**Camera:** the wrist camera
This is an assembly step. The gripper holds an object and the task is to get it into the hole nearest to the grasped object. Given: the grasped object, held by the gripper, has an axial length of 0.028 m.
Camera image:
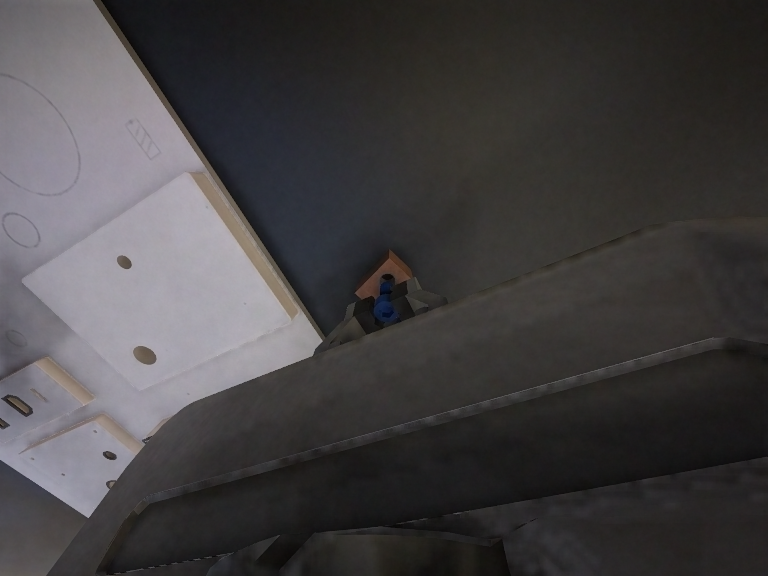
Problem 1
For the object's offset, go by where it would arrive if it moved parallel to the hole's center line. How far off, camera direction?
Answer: 3 mm too far from the camera.

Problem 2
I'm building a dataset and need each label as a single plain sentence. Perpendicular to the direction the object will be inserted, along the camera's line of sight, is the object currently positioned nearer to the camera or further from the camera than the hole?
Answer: It is positioned further from the camera.

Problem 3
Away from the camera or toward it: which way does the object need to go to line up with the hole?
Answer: toward

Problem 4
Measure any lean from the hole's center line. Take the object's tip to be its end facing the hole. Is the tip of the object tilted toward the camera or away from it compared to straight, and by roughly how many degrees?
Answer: Toward the camera, 6°
